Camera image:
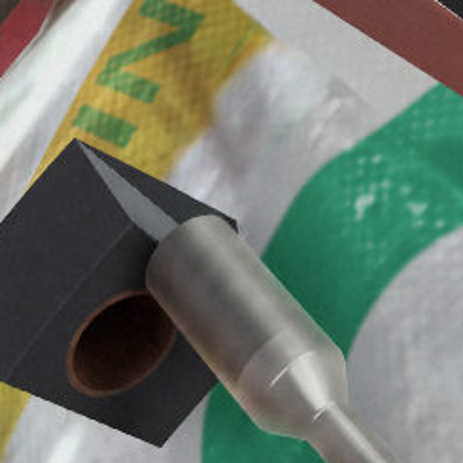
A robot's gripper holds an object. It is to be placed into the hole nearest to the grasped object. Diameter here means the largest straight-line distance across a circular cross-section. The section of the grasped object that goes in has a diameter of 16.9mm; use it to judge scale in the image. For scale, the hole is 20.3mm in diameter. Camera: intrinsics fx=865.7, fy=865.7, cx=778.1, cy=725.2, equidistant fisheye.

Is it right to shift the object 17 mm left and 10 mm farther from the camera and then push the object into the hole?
Not yet. Swing the object's rear end 6.1° closer to the camera, pivoting on its leading end. Then make that move, and push it straight in.

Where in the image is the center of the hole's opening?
x=123, y=343

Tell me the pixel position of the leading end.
x=187, y=255

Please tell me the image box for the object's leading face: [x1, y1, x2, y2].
[143, 213, 229, 296]

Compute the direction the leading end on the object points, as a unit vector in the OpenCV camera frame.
[-0.67, -0.72, -0.16]

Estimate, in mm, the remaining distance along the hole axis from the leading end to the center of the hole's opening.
3 mm

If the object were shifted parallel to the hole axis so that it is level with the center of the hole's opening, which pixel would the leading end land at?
x=180, y=247

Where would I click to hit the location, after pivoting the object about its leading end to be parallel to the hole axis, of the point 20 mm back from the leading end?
x=238, y=321
